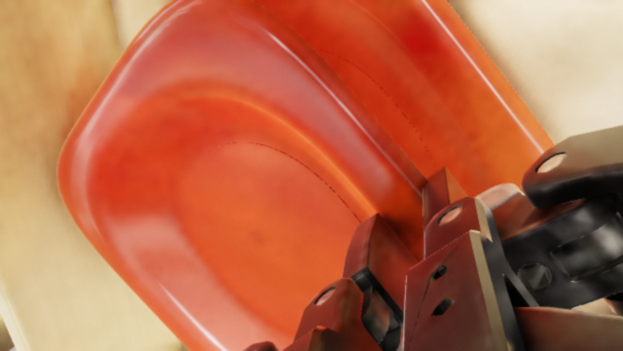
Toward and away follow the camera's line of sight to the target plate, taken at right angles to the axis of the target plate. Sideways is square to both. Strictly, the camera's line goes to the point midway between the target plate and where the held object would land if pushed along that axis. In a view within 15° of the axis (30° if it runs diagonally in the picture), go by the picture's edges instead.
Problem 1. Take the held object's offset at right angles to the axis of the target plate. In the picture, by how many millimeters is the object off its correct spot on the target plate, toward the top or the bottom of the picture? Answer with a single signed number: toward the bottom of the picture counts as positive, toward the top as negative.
+9 mm
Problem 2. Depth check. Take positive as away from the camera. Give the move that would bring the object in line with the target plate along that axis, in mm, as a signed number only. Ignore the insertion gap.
-9
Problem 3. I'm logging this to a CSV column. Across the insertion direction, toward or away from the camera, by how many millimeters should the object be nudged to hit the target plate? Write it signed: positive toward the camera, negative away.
9
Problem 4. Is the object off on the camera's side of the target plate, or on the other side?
the other side
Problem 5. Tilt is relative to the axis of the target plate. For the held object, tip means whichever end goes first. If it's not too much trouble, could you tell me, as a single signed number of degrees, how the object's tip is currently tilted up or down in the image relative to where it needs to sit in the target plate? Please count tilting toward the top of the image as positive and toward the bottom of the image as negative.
+4.4°
